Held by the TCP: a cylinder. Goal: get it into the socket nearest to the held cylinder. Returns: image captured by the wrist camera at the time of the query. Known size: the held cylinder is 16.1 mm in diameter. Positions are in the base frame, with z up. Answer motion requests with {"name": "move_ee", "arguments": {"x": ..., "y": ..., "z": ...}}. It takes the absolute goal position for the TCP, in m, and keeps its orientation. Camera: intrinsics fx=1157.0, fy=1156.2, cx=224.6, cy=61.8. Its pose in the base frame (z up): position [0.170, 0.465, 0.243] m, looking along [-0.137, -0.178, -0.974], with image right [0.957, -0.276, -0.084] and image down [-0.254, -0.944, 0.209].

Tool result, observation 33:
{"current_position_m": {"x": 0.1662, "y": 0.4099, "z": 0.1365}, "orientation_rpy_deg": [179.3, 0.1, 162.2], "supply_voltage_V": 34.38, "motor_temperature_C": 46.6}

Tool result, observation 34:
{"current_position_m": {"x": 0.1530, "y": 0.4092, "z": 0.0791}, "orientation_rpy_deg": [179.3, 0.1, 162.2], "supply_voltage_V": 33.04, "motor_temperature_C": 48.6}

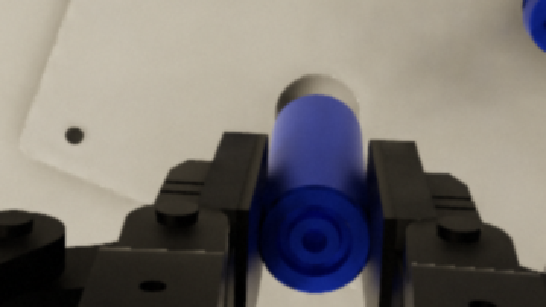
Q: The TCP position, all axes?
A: {"x": 0.1530, "y": 0.4092, "z": 0.0791}

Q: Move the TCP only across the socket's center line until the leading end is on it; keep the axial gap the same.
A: {"name": "move_ee", "arguments": {"x": 0.1523, "y": 0.4063, "z": 0.0791}}
